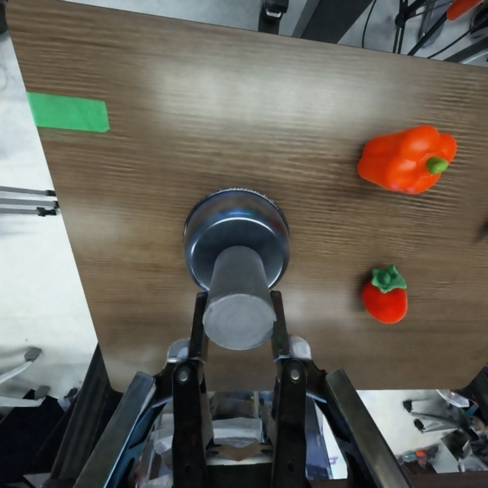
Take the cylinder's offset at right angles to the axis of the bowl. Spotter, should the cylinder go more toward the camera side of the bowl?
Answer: Yes

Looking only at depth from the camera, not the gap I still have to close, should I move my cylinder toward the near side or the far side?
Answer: Toward the near side.

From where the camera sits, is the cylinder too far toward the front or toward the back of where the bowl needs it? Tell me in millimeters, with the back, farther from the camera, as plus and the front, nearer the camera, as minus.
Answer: +3.5 mm
